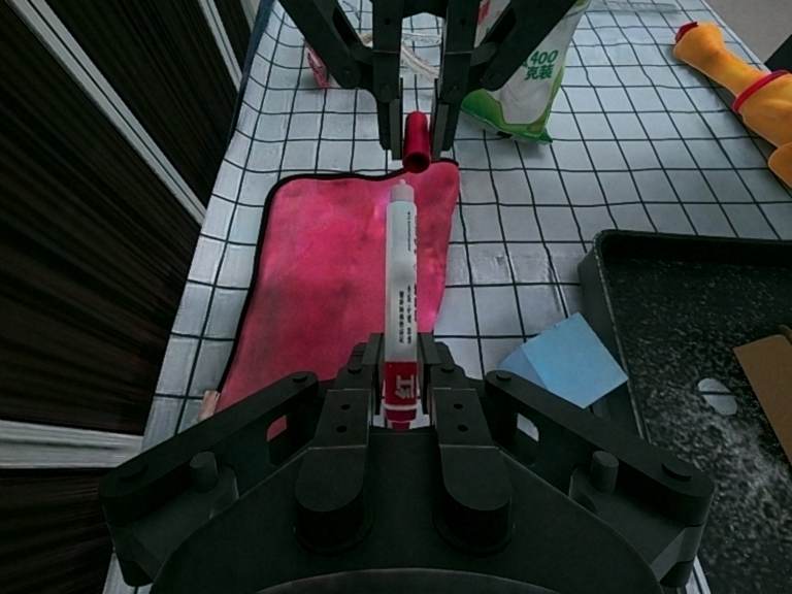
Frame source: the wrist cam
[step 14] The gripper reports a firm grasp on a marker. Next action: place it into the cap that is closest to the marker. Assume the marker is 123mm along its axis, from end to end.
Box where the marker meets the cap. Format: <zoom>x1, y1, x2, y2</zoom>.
<zoom>270, 100, 480, 310</zoom>
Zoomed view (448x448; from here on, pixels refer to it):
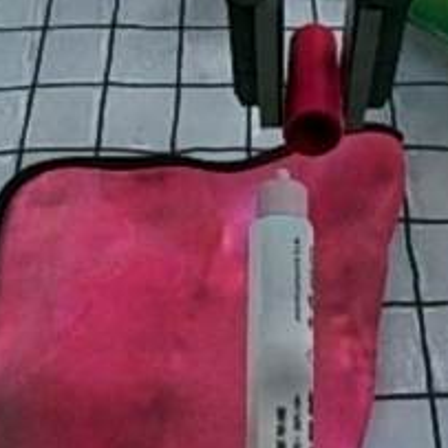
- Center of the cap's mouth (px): (312, 134)
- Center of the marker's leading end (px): (281, 169)
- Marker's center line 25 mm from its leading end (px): (280, 266)
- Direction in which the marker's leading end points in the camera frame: [0.01, -0.98, 0.17]
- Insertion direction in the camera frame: [0.03, -0.90, 0.43]
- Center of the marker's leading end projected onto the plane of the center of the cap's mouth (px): (282, 107)
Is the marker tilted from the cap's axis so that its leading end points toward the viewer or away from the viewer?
Toward
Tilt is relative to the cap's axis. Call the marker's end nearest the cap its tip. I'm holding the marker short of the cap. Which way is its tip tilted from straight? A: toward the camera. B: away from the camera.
A
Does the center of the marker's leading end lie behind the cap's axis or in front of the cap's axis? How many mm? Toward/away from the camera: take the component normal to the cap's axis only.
In front, 8.6 mm
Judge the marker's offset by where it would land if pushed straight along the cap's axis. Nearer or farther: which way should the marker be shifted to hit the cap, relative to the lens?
Farther
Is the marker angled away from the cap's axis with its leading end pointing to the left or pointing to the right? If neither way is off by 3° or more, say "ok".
ok
